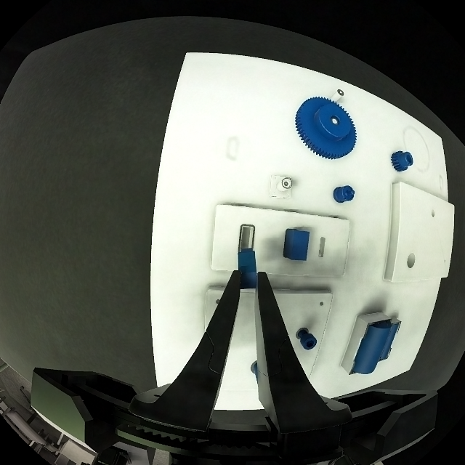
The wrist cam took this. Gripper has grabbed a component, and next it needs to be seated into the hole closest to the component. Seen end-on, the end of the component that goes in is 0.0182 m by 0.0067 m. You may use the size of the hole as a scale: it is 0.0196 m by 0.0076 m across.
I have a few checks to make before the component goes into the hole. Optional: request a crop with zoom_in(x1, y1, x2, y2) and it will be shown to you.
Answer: zoom_in(190, 190, 290, 290)
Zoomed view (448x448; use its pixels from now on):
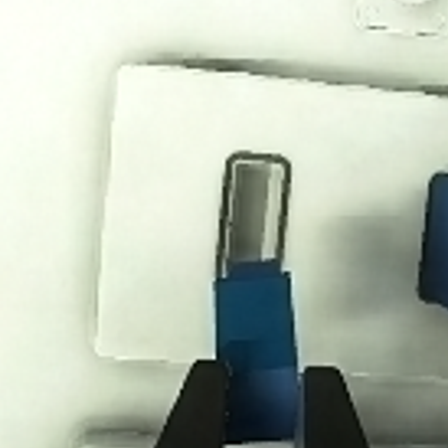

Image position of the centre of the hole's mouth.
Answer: x=253, y=222

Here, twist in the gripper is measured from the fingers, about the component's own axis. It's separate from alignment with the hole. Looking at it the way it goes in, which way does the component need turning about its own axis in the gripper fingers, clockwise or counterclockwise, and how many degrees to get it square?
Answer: 10° clockwise

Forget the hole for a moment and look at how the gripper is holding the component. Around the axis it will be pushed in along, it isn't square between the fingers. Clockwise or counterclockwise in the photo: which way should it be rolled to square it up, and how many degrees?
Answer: clockwise, 10 degrees

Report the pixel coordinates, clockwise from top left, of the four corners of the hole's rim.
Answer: x=236, y=162, x=281, y=166, x=269, y=282, x=225, y=278

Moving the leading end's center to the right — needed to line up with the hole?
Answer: Yes

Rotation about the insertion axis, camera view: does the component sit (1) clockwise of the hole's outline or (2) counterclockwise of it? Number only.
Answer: 2

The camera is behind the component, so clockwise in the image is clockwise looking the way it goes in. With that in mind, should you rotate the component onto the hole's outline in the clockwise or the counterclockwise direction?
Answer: Rotate it in the clockwise direction.

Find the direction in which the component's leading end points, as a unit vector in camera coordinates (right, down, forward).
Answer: [0.07, -0.25, 0.96]

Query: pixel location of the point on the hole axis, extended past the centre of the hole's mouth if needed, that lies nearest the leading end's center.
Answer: x=276, y=237

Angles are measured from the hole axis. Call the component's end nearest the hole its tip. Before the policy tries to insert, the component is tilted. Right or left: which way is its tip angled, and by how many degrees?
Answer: Right, 7 degrees

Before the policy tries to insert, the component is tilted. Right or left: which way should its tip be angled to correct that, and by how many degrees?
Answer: Left, 7 degrees

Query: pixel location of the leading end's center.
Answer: x=259, y=320

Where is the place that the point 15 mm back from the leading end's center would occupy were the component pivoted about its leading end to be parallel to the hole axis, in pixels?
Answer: x=276, y=343

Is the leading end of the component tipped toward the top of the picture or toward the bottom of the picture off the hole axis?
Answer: Up

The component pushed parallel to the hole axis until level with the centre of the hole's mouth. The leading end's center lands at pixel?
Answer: x=239, y=292

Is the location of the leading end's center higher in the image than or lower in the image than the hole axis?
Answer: Lower
